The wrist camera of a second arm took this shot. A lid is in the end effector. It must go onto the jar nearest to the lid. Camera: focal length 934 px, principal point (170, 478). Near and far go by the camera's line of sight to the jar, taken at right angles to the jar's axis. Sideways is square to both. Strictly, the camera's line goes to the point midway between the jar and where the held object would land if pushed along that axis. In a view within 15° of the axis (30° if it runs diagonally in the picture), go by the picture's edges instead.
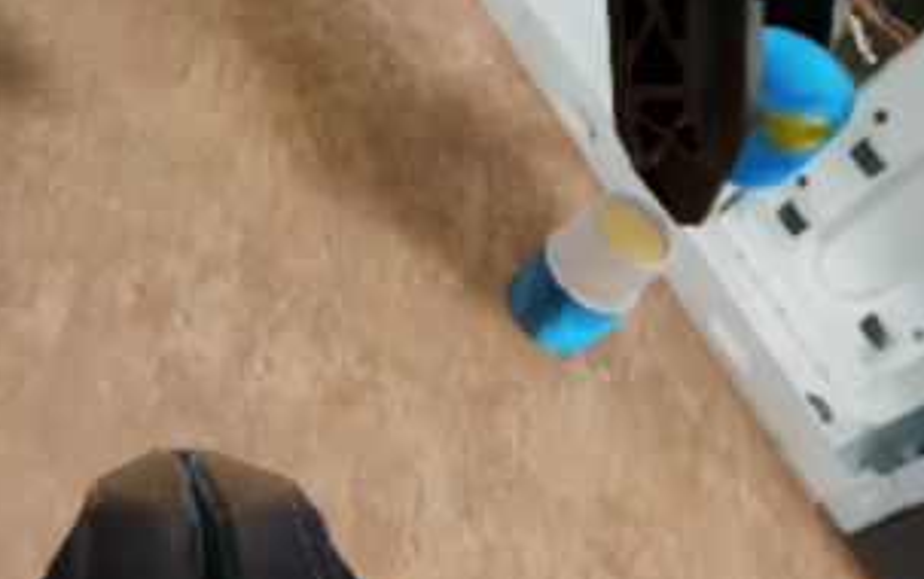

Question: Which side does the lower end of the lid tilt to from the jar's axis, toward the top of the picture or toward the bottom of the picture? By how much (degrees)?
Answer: Down, 5°
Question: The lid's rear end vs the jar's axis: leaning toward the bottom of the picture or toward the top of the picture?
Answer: Up
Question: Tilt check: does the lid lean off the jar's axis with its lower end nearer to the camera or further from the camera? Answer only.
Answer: Further
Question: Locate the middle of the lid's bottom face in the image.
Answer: (734, 136)
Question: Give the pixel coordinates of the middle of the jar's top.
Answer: (634, 229)
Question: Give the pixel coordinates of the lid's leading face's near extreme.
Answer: (700, 169)
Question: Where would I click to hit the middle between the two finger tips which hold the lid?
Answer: (726, 189)
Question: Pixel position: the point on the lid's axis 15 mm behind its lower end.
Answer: (778, 88)
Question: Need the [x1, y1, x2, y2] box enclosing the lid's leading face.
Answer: [668, 86, 799, 190]
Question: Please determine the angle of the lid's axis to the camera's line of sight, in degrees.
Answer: 56°
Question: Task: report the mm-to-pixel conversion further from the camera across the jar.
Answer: 2.3
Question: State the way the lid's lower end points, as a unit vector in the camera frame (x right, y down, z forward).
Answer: [-0.13, 0.41, 0.90]
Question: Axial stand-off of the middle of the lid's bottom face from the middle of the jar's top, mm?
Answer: 34.5 mm
